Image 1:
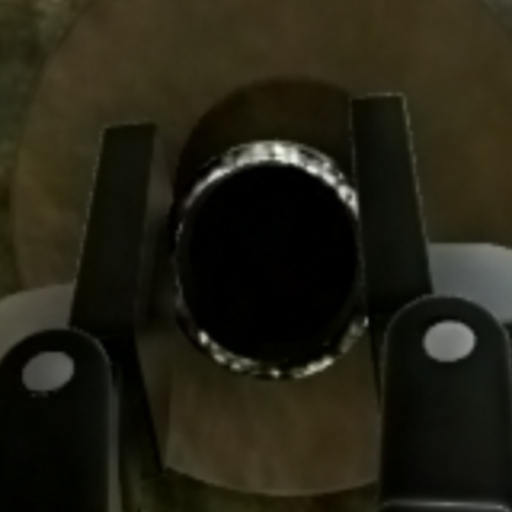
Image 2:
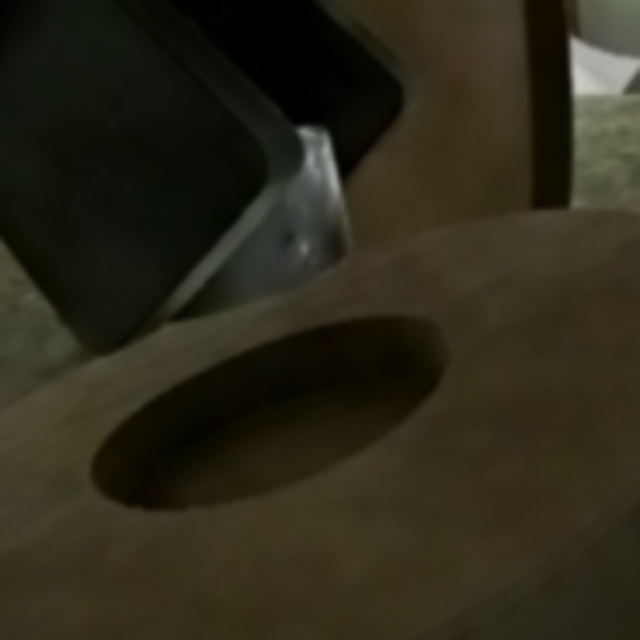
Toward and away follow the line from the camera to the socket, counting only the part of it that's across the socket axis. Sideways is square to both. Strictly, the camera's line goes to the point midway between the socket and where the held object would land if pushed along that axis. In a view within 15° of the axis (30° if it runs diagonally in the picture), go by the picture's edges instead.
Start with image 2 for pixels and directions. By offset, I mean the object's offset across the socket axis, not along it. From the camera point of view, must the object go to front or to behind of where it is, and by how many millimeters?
To front, 5.7 mm
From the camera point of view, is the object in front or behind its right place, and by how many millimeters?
Behind, 5.7 mm
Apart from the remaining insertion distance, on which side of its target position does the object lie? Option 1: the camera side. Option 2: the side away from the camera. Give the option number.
2
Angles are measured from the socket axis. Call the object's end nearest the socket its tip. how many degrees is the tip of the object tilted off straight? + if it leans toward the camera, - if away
+3.5°
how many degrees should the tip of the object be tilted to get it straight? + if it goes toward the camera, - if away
-3.5°
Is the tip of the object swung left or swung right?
It's swung left.
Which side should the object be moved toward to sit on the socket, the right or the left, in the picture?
right
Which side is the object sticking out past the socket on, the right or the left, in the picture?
left
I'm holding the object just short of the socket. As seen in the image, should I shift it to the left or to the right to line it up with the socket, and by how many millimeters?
To the right, 2.1 mm
